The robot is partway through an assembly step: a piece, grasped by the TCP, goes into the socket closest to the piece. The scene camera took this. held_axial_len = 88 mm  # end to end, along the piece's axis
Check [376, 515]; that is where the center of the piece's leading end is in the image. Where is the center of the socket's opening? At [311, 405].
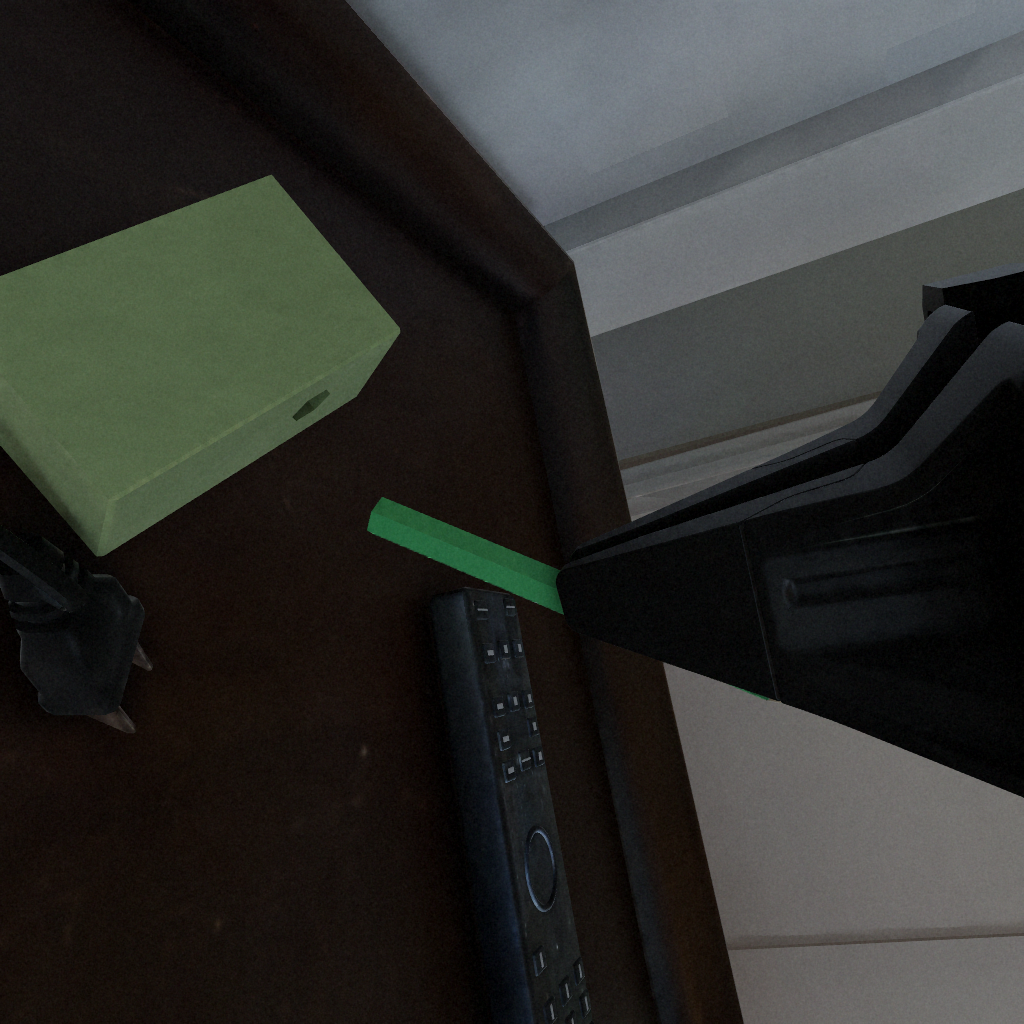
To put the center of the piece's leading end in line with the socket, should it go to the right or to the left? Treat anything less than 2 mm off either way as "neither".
right
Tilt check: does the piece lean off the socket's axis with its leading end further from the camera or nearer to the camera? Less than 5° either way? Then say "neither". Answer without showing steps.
further
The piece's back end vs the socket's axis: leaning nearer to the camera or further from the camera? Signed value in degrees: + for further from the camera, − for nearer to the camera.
-17
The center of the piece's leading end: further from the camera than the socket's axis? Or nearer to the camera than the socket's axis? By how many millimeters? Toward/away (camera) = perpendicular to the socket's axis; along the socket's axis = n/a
further, 11.5 mm
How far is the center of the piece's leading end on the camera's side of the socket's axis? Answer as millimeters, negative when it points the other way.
-11.5
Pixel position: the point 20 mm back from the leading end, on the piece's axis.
[474, 556]
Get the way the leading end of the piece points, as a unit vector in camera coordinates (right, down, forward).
[-0.91, -0.37, 0.19]
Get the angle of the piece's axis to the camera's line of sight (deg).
71°
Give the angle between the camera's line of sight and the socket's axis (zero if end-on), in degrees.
78°
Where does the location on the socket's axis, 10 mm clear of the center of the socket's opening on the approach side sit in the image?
[349, 450]
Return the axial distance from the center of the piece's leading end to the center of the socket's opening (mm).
20.8 mm
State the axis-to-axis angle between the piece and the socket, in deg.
31°
